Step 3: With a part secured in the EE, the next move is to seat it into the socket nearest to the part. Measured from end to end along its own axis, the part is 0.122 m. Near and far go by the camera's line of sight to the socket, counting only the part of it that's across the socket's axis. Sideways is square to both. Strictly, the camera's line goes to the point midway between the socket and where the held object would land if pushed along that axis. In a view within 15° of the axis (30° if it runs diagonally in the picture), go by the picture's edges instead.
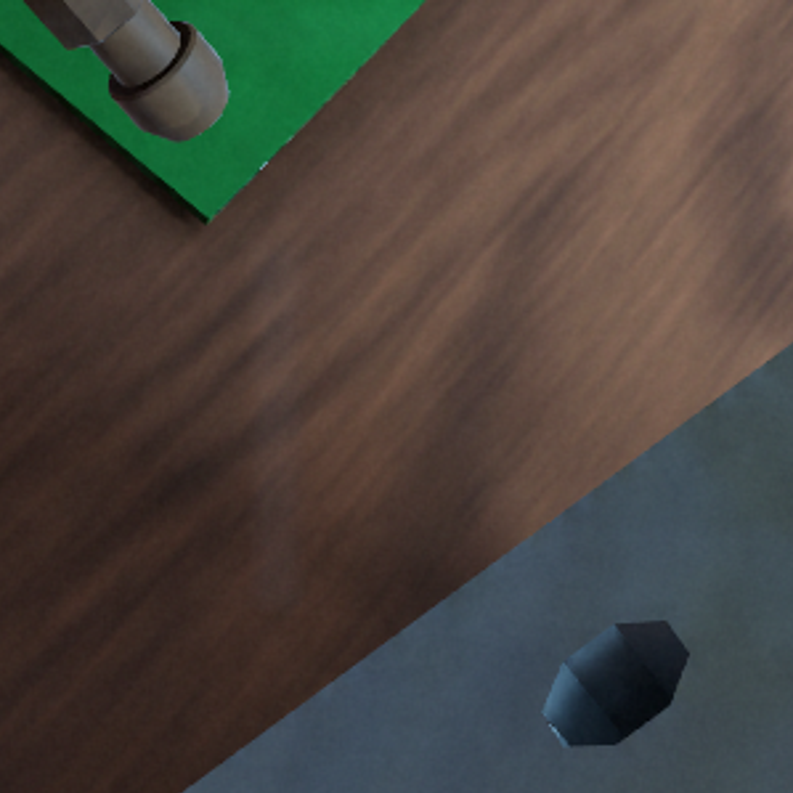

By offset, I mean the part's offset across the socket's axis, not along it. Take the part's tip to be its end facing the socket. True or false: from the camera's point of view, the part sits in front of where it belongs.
False
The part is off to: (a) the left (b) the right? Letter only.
b
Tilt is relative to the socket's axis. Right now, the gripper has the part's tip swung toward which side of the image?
Right
